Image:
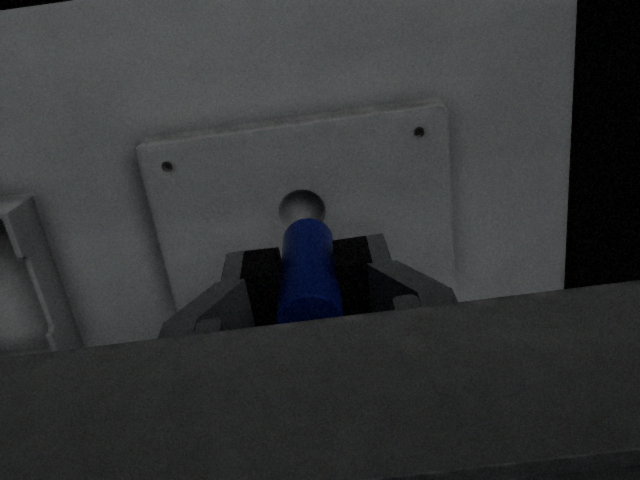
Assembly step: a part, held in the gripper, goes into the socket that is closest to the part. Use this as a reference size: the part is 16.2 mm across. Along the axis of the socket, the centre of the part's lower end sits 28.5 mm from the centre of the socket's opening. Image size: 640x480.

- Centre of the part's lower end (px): (308, 241)
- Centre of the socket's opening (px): (302, 212)
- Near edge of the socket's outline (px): (300, 189)
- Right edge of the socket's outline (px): (325, 211)
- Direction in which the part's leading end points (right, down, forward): [-0.03, -0.40, 0.91]
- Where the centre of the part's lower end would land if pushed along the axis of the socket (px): (306, 212)
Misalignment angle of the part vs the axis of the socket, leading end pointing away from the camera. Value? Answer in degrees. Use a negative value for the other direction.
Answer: -2
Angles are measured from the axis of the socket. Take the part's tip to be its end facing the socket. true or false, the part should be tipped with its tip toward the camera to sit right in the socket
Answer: false
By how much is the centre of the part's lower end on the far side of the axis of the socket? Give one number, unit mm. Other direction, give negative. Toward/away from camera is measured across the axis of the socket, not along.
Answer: 0.3
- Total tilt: 2°
